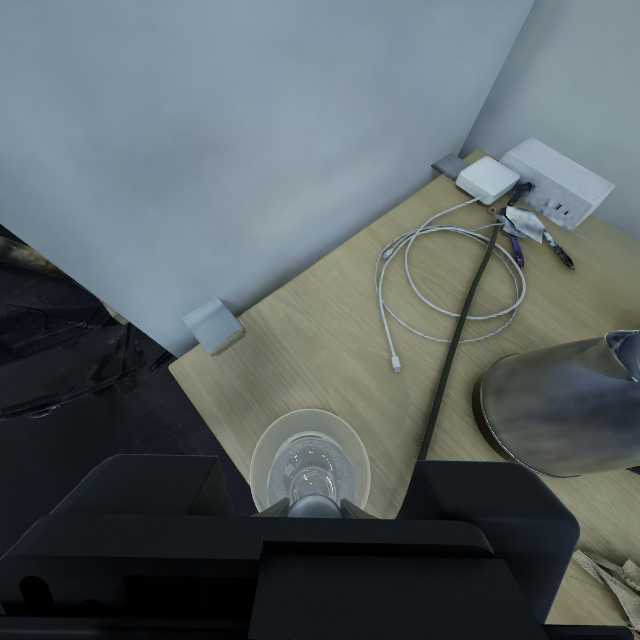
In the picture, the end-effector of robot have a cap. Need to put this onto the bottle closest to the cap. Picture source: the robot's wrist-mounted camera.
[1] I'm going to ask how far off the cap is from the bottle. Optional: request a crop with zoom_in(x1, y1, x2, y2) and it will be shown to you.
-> zoom_in(220, 440, 420, 640)
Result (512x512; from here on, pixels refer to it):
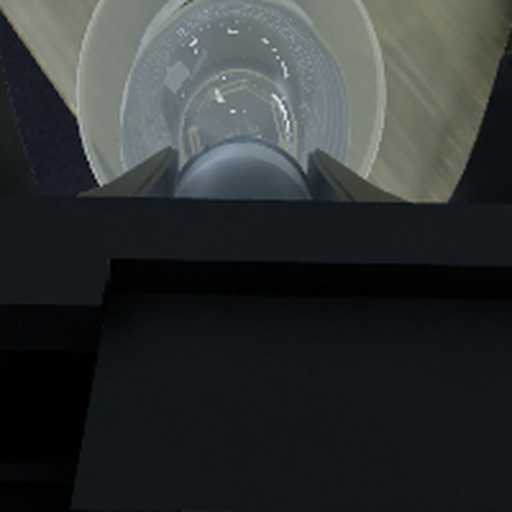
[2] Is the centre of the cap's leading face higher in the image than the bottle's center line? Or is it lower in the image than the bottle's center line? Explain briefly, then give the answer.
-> Leading end at (241, 226), bottle at (239, 138)
Gap along the axis ≈ 19.9 mm
Pushed straight on, it lands at (239, 204)
Its miss has a component of 65.6 px down in the image
Scale that way ≈ 5.69 px/mm
Offset = 65.6 / 5.69 = 11.5 mm
=> lower
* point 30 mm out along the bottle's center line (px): (242, 159)
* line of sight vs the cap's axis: 15 deg
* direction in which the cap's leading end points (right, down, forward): [-0.01, 0.36, 0.93]
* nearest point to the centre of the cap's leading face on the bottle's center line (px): (240, 151)
